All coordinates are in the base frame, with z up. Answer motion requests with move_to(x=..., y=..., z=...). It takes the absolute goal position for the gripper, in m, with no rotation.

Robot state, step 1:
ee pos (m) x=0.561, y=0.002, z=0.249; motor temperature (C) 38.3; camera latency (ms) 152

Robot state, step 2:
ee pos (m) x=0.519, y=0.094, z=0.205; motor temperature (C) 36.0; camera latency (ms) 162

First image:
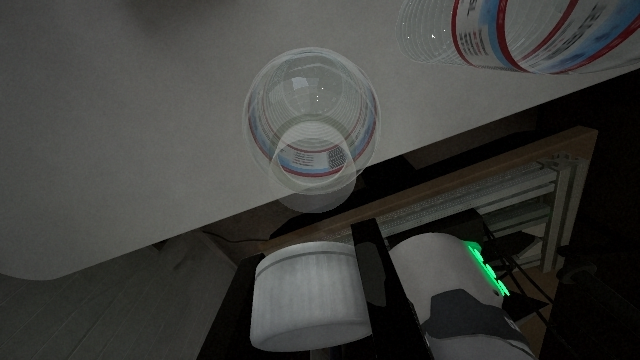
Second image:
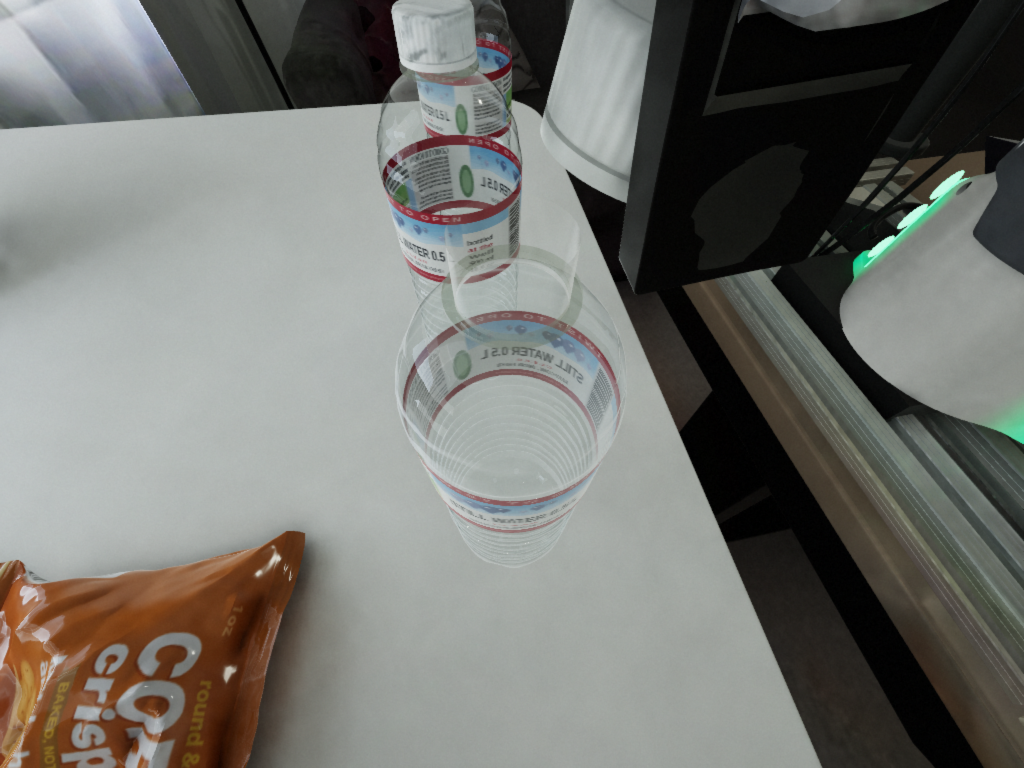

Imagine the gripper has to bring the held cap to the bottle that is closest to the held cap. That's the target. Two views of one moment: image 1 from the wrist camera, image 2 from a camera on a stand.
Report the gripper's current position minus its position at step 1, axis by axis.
x=-0.042, y=0.092, z=-0.044

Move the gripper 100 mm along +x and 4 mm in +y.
move_to(x=0.619, y=0.098, z=0.205)
